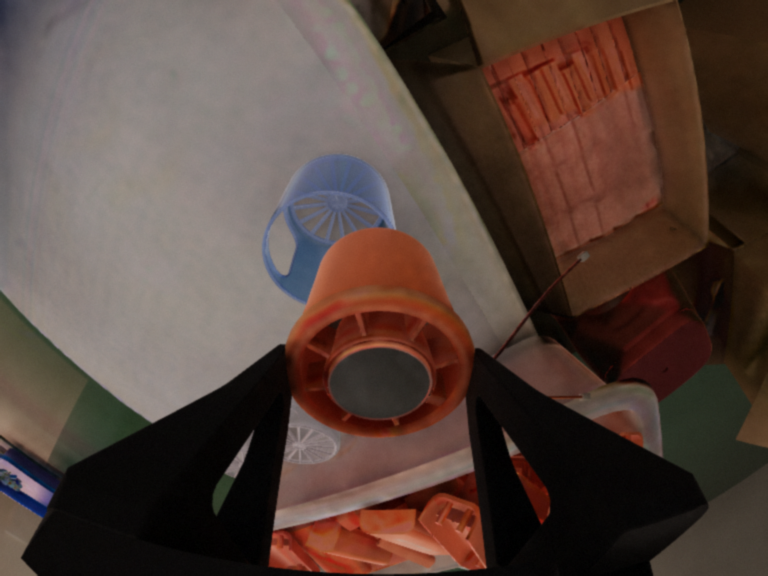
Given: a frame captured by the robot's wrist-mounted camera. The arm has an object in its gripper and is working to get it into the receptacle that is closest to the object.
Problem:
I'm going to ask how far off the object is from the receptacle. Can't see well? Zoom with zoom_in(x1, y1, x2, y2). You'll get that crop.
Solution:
zoom_in(170, 130, 580, 540)
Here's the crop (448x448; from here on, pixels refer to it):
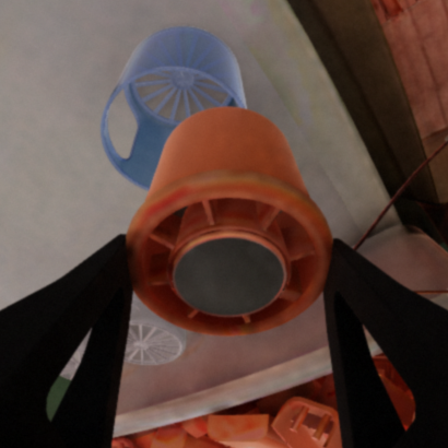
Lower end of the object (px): x=226, y=167
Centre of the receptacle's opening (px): x=174, y=137
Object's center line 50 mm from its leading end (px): x=228, y=257
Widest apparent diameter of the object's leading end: 131 px
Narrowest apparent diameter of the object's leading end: 114 px
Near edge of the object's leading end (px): x=231, y=105
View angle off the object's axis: 29.8°
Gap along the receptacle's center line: 4.4 mm
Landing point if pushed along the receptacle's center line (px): x=226, y=160
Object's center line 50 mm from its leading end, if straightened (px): x=232, y=269
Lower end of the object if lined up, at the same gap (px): x=173, y=143
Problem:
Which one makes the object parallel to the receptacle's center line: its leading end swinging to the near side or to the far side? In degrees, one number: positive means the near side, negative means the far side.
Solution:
5.6
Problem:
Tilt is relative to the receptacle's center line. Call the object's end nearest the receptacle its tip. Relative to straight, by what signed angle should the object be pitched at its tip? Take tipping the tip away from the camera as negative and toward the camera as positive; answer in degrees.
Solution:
+5.6°
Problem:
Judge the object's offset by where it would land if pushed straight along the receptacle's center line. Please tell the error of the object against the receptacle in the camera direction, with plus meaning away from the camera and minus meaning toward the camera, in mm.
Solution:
+9.8 mm
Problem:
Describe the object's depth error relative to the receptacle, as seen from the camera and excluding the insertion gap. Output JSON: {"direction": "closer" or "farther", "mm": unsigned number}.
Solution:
{"direction": "farther", "mm": 9.8}
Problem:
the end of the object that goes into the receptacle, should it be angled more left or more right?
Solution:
left
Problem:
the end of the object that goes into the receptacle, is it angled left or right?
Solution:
right
